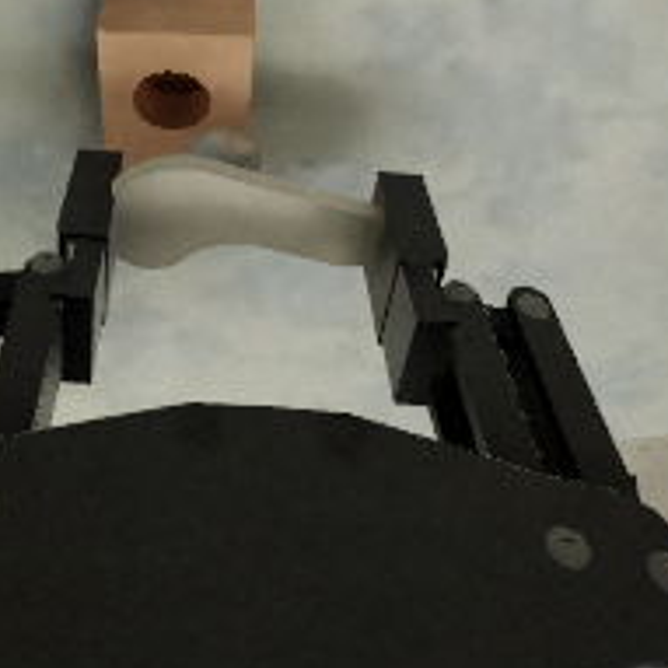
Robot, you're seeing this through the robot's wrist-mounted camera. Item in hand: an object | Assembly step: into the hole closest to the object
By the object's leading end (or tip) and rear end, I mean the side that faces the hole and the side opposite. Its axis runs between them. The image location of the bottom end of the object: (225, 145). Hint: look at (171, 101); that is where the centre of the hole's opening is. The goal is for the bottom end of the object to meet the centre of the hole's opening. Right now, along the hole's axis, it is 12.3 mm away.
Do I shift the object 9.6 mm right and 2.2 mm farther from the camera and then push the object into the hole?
No. That move goes the wrong way. Shift the object 9.6 mm left and 2.2 mm farther from the camera. Then push it straight in.
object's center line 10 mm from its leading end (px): (225, 190)
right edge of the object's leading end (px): (257, 146)
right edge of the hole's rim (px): (211, 103)
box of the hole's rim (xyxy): [132, 71, 211, 129]
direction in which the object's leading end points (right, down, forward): [0.01, -0.69, 0.72]
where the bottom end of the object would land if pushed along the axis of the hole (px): (226, 95)
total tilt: 1.5°
